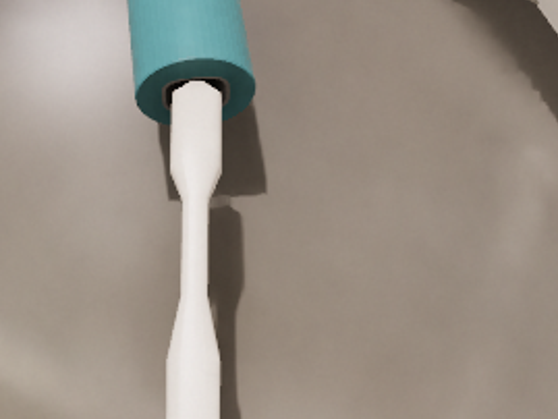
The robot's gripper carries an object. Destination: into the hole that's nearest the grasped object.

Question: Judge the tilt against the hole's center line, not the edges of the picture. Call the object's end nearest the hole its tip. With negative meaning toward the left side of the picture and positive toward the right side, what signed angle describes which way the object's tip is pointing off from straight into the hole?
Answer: +7°
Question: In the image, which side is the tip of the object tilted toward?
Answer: Right
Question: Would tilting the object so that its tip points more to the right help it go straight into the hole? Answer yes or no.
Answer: no
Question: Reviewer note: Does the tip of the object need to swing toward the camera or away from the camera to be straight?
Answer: The tip needs to swing 7° away from the camera.
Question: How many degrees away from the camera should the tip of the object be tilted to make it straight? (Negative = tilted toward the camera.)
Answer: 7°
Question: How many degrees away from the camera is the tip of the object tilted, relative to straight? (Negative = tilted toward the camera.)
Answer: -7°
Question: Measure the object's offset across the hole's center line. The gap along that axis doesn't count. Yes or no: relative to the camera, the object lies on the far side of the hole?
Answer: No
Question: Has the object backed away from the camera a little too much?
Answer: No
